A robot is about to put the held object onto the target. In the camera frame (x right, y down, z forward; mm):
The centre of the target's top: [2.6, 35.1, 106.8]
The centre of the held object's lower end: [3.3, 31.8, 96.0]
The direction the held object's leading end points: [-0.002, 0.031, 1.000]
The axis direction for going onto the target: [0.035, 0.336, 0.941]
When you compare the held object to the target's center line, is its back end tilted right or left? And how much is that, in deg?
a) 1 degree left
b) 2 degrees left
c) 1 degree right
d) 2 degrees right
d
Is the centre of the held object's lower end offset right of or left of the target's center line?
right
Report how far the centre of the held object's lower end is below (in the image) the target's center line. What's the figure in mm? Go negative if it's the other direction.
0.5
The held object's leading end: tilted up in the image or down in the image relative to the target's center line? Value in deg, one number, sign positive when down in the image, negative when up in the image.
-18
